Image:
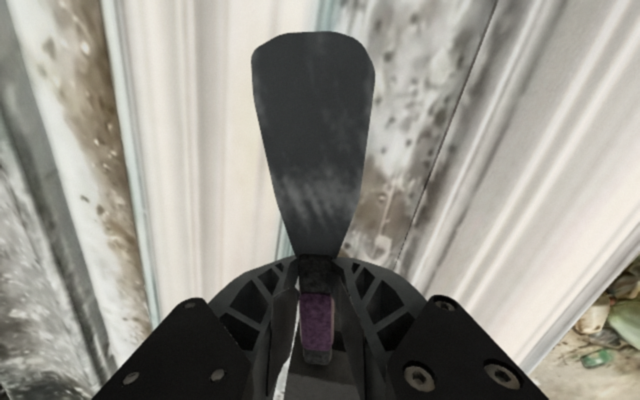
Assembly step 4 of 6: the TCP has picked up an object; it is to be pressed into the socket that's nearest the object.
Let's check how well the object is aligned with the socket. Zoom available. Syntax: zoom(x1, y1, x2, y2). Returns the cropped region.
zoom(260, 240, 420, 400)
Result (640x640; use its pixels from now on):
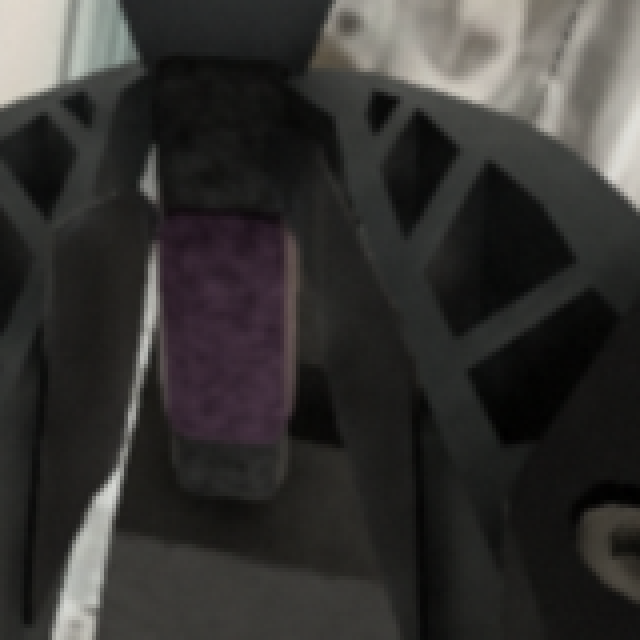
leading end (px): [230, 469]
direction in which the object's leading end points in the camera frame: [0.01, 0.92, 0.39]
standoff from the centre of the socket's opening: 0.0033 m
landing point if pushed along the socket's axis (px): [227, 481]
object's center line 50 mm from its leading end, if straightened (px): [283, 242]
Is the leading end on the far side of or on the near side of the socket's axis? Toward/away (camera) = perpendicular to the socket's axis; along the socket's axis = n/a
near side
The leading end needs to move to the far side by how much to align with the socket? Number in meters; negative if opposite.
+0.0195
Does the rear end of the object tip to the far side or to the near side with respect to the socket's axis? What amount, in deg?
near side, 3°
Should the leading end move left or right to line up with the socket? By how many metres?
right, 0.0128 m
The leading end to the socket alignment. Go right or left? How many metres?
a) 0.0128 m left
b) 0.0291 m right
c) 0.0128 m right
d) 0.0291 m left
c
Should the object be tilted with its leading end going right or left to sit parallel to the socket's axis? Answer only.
left
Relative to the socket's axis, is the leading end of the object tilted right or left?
right
